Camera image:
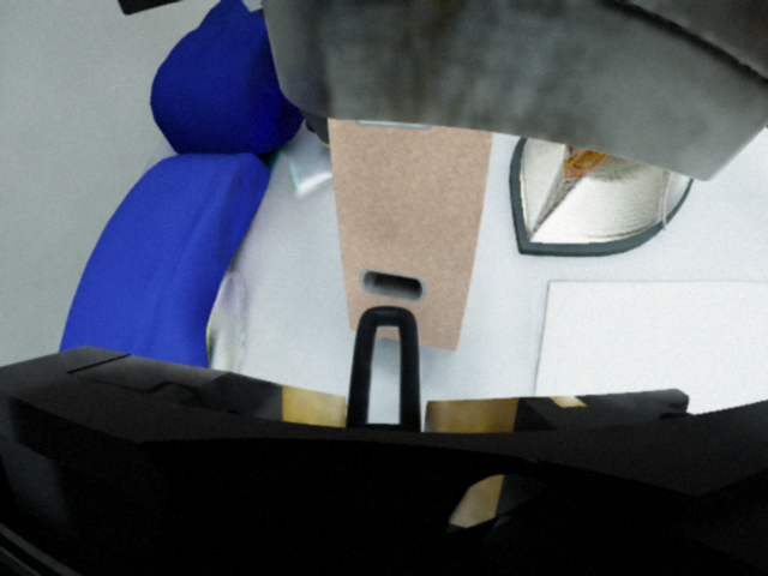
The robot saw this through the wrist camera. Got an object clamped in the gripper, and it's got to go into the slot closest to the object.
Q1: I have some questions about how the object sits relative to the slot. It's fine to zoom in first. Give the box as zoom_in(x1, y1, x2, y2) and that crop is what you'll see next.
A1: zoom_in(210, 200, 510, 500)
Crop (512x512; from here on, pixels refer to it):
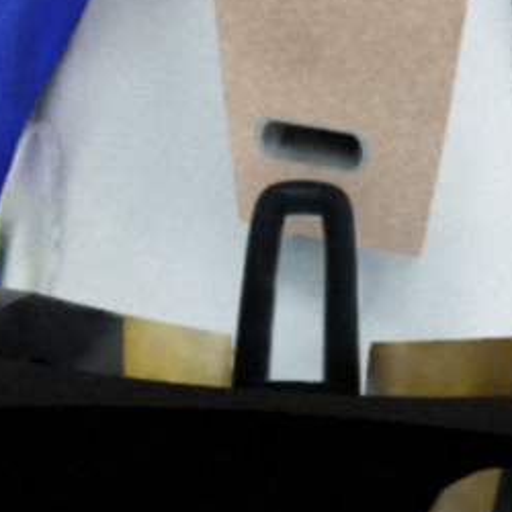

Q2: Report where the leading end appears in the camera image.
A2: (304, 184)

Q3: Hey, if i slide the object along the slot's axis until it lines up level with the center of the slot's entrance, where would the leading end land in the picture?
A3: (326, 126)

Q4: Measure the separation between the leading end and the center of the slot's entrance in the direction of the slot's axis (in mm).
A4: 17.5 mm

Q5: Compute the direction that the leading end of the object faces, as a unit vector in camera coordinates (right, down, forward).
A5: [0.04, -0.79, 0.61]

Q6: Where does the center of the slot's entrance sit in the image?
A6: (311, 145)

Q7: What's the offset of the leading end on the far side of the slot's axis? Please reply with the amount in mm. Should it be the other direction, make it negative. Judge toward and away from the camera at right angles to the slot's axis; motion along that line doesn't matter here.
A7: -6.8

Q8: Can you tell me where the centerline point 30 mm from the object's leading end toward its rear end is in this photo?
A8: (297, 332)

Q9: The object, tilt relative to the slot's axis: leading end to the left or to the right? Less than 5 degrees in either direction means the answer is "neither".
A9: left

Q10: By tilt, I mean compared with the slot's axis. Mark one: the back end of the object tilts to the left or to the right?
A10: right

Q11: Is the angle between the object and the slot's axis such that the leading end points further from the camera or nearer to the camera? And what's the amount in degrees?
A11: nearer, 6 degrees

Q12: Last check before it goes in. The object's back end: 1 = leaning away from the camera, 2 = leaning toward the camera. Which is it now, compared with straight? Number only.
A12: 1

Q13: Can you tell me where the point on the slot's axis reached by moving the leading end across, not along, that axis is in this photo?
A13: (288, 203)

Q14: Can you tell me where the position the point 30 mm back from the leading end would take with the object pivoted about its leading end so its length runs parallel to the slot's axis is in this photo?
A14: (254, 313)

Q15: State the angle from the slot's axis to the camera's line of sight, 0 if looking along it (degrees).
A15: 44 degrees
